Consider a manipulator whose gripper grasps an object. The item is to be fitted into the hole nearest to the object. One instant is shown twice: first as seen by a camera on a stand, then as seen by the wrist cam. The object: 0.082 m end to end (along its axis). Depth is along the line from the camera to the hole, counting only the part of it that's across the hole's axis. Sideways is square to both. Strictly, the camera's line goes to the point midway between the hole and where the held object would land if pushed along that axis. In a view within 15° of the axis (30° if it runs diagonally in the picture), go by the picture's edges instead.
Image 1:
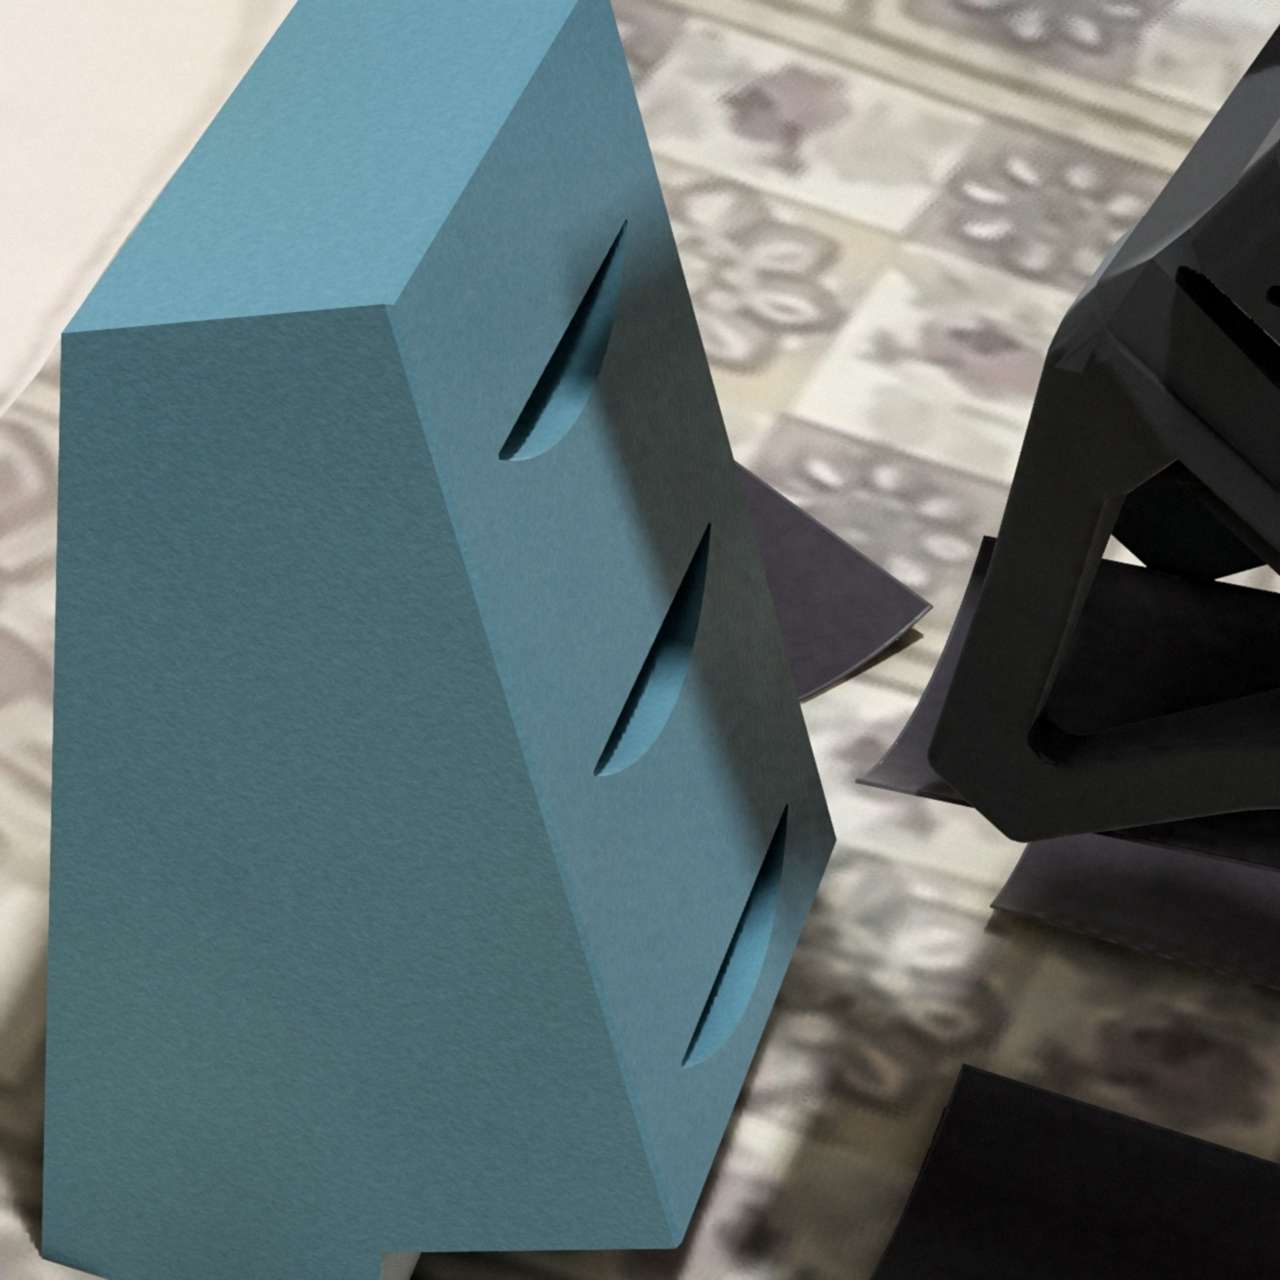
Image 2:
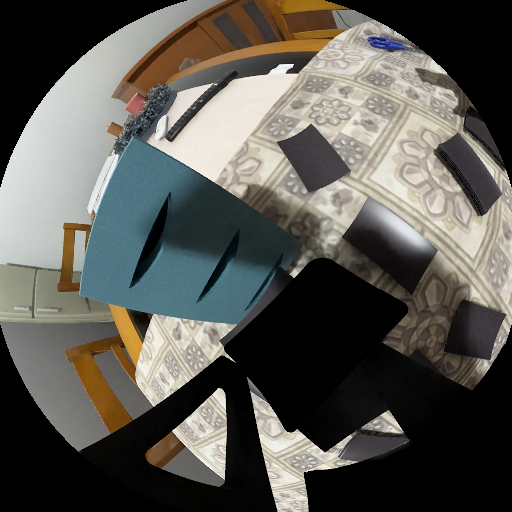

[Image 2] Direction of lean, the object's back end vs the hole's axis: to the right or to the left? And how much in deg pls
right, 3 deg

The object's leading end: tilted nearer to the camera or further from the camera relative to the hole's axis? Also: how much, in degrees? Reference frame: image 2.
nearer, 15 deg

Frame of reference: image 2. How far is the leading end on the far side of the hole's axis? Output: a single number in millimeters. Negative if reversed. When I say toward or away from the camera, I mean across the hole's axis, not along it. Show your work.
Image 2: leading end at [249, 307], hole at [221, 270]
Image 1: leading end at [921, 677], hole at [663, 675]
Let g be the gap along the axis, d the offset away from image 2's camera, and s the offset to the right in image 2
s ≈ -0.2 mm
In image 2 it looks 21.9 mm out along the axis: 0.64 g + 0.76 d = 21.9
In image 1 it looks 29.6 mm out along the axis: 0.94 g + 0.03 d + 0.34 s = 29.6
Solving: g = 31.5 mm, d = 2.3 mm
Answer: 2.3

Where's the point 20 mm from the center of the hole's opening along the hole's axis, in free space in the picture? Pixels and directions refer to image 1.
[824, 665]

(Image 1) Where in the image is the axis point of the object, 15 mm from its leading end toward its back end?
[1046, 702]

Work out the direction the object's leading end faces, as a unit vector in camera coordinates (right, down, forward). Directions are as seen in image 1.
[-0.94, -0.19, 0.28]

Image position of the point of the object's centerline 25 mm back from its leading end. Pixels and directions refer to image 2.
[285, 346]

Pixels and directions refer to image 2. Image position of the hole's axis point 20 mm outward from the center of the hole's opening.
[237, 291]

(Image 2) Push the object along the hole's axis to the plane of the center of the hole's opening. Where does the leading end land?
[222, 272]

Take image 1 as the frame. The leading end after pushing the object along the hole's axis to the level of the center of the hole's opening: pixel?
[664, 692]

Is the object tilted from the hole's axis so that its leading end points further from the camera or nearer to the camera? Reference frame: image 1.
nearer
